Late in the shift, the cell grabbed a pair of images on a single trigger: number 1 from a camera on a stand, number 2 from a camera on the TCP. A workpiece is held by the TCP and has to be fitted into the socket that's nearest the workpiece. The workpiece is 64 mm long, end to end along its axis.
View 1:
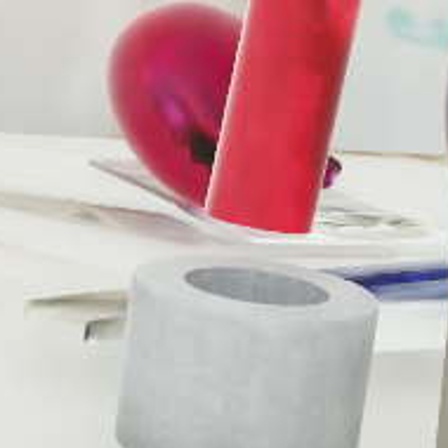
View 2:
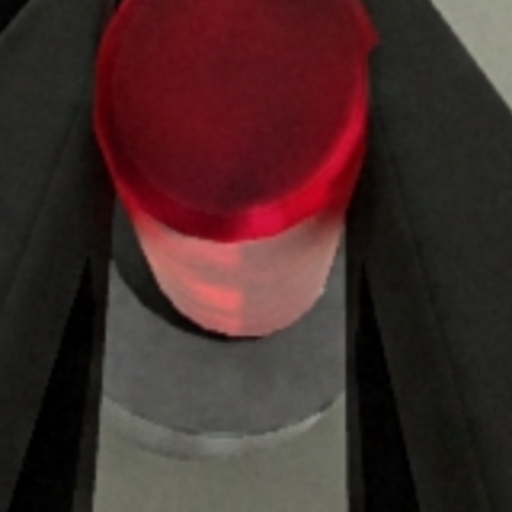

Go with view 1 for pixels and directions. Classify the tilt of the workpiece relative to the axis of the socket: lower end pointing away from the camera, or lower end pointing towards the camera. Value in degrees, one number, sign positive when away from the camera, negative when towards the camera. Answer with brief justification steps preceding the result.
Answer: If it were straight, the workpiece would be seen about 78° from end-on
It's seen about 82° from end-on
Its back end leans 82 - 78 = 4° away from the camera, so its lower end points towards the camera
Final answer: -4

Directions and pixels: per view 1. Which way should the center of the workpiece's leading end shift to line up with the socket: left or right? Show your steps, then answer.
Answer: Lower end at (256, 226), socket at (257, 286)
Gap along the axis ≈ 6.9 mm
Pushed straight in, it lands at (249, 279)
Its miss has a component of 8.4 px left
Scale that way ≈ 8.07 px/mm
Offset = 8.4 / 8.07 = 1.0 mm
Final answer: Right

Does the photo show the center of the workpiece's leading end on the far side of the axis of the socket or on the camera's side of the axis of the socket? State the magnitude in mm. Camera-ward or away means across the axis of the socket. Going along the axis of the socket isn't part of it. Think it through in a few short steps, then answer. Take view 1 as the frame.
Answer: Lower end at (256, 226), socket at (257, 286)
Gap along the axis ≈ 6.9 mm
Pushed straight in, it lands at (249, 279)
Its miss has a component of 5.5 px away from the camera
Scale that way ≈ 1.9 px/mm
Offset = 5.5 / 1.9 = 2.9 mm
Final answer: 2.9 mm to the far side

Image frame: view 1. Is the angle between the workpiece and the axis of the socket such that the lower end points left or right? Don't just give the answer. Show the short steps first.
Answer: Lower end at (256, 226)
20 mm back along its center line: (297, 69)
If it were straight, that would be at (277, 65)
The difference has a component of 20.8 px right
At about 8.27 px/mm, that's 20.8 / 8.27 = 2.5 mm
Its back end leans asin(2.5 / 20) = 7° that way, so its lower end points left
Final answer: Left
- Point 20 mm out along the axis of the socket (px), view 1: (278, 126)
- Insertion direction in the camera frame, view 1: [-0.16, 0.95, 0.27]
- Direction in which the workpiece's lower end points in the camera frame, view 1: [-0.27, 0.94, 0.19]
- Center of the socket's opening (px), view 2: (222, 223)
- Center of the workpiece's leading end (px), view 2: (240, 247)
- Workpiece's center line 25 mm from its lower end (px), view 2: (221, 197)
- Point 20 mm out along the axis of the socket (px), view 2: (245, 168)
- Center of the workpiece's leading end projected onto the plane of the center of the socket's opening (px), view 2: (232, 263)

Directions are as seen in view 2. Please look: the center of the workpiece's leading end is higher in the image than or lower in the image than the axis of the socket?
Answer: Lower

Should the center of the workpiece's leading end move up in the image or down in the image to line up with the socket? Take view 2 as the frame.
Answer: Up
